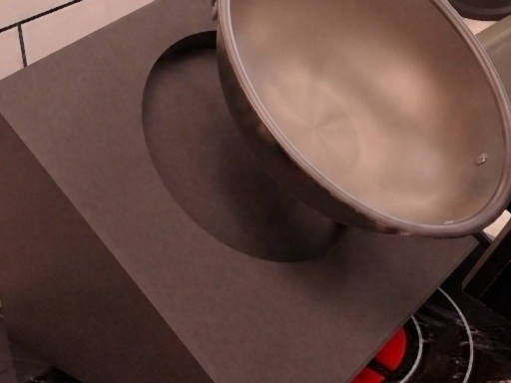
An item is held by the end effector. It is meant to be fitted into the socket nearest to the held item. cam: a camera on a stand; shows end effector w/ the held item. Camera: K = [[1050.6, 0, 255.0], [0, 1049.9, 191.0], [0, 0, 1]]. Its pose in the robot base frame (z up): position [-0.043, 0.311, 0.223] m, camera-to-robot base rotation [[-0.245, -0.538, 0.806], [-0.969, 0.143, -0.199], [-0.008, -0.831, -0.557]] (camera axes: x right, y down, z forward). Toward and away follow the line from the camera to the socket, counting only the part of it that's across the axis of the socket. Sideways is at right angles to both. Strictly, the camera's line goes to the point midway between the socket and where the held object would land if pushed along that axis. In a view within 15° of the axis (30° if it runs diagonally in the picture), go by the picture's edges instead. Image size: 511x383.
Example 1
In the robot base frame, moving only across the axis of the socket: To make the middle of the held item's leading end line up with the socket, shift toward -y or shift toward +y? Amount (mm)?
+y, 3.5 mm

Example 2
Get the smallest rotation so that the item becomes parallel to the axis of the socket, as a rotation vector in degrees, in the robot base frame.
[-2, -3, -3]

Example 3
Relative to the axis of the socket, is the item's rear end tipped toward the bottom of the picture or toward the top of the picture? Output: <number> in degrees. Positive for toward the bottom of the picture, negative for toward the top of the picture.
-1

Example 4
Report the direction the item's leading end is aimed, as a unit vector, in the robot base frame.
[0.43, 0.46, -0.78]

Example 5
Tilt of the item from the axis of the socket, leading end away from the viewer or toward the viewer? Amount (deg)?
toward, 5 degrees

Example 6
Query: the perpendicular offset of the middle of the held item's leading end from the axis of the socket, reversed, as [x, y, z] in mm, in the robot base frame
[4.3, 3.5, 4.7]

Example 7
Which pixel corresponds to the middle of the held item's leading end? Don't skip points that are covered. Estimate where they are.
(311, 129)

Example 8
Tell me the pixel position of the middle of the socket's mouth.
(259, 141)

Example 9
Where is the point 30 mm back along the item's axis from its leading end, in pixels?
(378, 70)

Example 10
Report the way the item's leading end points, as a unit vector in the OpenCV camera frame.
[-0.54, 0.48, 0.69]

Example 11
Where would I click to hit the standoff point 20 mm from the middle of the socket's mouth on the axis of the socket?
(296, 109)

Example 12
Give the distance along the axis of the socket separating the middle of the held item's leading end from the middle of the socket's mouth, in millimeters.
20.0 mm

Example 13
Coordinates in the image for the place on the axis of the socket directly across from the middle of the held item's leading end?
(296, 109)

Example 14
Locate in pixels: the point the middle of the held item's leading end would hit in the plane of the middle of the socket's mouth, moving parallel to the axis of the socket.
(274, 160)

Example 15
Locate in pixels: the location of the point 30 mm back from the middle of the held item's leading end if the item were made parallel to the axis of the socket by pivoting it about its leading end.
(375, 75)

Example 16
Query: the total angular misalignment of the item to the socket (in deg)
5 degrees
